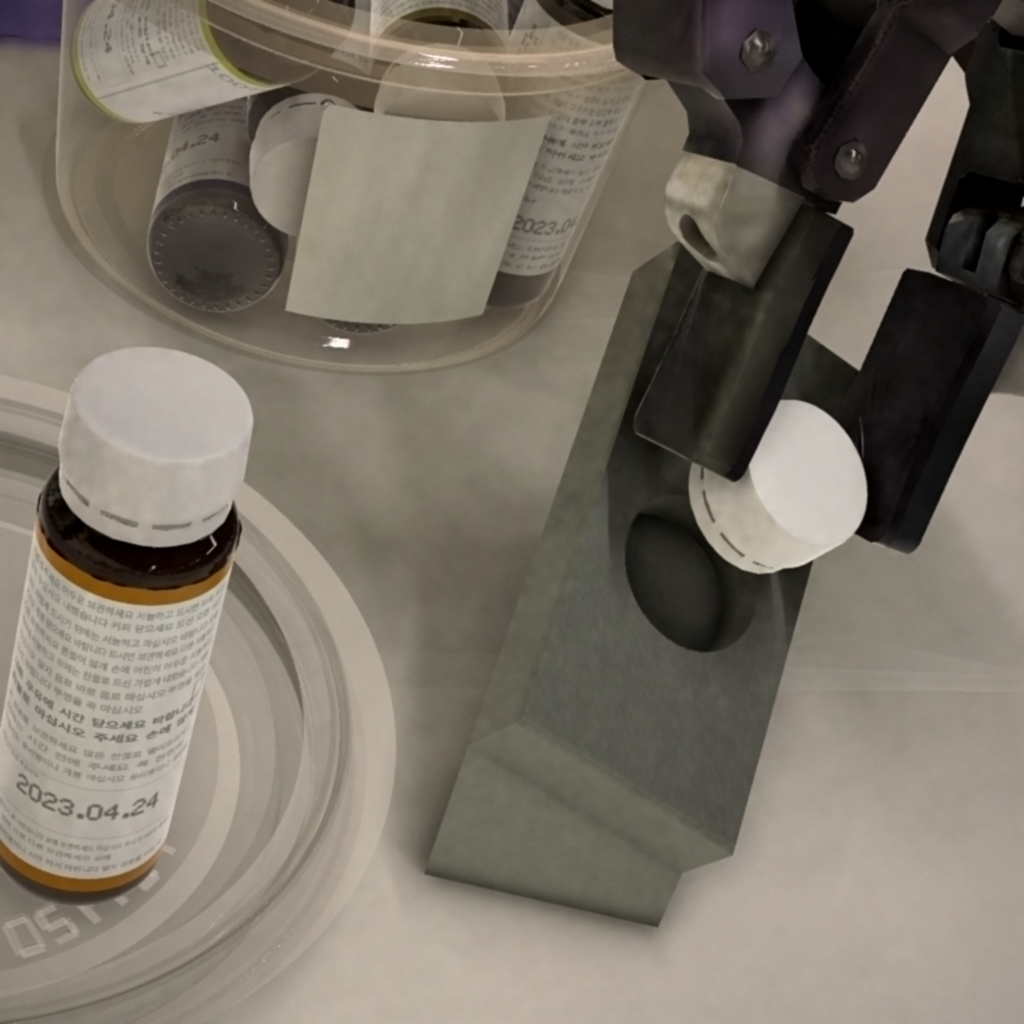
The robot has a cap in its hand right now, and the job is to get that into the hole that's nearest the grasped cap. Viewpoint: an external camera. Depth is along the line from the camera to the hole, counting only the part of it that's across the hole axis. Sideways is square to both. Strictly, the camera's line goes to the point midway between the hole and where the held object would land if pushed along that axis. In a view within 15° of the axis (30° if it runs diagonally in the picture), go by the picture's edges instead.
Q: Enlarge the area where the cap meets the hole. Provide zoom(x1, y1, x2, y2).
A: zoom(420, 290, 900, 770)
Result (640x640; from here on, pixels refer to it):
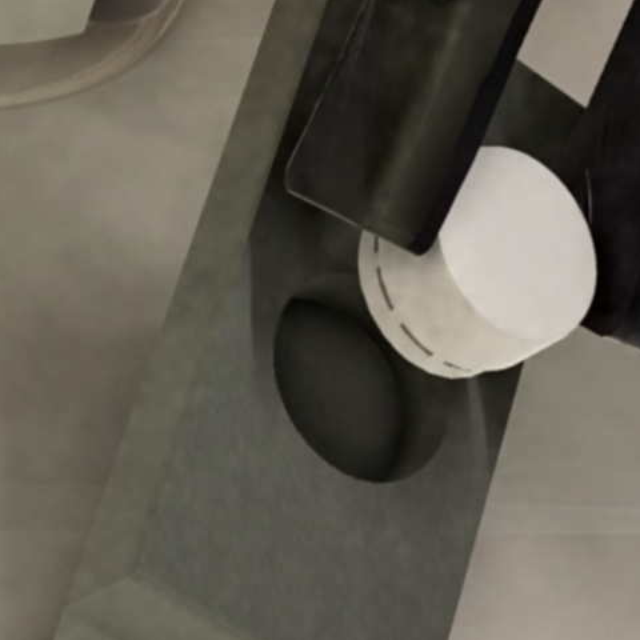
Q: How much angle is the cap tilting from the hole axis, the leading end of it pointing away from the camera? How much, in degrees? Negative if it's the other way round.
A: 0
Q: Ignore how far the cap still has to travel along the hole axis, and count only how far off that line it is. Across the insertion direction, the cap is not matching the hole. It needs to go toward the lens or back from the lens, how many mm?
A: Toward the lens, 5.6 mm.
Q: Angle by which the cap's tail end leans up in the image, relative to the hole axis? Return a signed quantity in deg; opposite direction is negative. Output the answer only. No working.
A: 0
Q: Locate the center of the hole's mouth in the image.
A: (362, 377)
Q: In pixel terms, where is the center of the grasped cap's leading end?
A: (435, 284)
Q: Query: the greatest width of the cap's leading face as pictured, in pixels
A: 197
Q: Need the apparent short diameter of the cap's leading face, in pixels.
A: 141
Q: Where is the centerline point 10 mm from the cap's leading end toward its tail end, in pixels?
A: (497, 253)
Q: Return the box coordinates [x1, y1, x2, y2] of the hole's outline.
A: [272, 273, 449, 483]
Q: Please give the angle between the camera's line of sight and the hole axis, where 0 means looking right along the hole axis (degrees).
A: 42
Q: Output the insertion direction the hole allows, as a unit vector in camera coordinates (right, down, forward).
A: [-0.55, 0.32, 0.77]
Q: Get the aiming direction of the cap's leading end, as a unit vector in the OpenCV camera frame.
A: [-0.55, 0.31, 0.77]
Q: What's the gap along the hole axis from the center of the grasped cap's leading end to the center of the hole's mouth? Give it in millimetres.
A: 10.6 mm
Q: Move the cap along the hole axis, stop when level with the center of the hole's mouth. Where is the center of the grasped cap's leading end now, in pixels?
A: (374, 316)
